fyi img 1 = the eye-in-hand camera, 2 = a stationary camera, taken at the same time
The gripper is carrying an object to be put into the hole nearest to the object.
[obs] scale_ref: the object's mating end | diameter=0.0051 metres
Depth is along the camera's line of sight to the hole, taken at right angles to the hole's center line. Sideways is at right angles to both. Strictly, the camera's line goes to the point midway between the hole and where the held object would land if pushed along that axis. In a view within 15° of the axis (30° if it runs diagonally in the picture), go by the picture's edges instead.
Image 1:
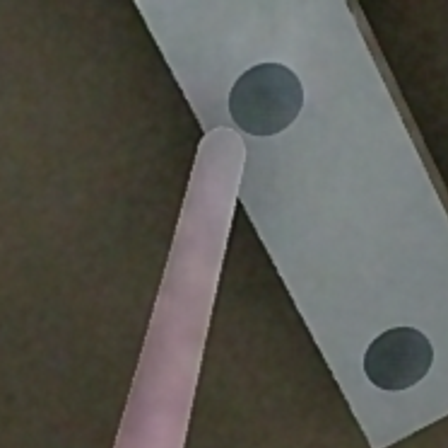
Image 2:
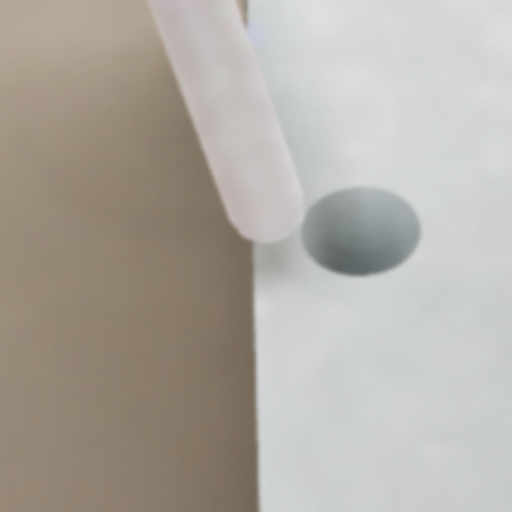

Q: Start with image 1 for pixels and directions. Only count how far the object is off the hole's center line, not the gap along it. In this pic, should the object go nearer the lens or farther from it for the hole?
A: Nearer

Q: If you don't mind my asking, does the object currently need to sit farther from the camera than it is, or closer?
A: closer

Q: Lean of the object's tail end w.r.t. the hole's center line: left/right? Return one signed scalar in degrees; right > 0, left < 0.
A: -13.9

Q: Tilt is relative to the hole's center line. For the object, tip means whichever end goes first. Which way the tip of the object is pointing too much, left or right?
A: It points too much to the right.

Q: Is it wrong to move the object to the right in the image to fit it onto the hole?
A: No
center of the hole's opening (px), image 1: (266, 99)
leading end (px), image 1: (224, 143)
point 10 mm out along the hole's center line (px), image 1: (281, 144)
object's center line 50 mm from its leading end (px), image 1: (158, 407)
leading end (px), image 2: (273, 227)
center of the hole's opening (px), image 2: (360, 231)
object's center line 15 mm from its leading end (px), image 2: (211, 54)
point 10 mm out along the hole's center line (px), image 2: (358, 123)
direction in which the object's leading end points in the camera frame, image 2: [0.33, 0.66, 0.68]
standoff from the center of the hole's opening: 2 mm
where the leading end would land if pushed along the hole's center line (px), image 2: (274, 246)
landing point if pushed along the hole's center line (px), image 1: (221, 135)
